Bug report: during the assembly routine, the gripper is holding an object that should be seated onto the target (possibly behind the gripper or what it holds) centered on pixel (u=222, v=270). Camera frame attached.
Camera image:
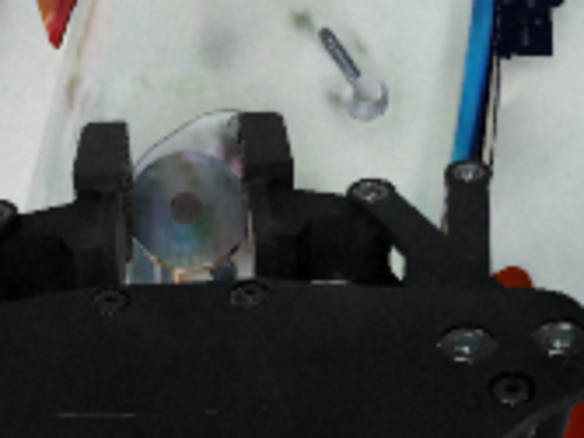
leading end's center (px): (189, 217)
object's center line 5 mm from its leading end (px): (188, 213)
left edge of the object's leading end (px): (131, 216)
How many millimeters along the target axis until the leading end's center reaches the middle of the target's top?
Unclear when looking along the axis: probably 16 to 34 mm. A look from the side would settle it.
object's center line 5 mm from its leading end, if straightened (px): (185, 213)
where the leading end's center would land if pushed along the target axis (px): (209, 234)
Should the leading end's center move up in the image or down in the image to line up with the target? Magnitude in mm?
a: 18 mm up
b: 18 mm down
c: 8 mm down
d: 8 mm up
c
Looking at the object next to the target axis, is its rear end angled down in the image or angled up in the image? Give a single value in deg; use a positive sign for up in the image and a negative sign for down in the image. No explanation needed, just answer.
-1
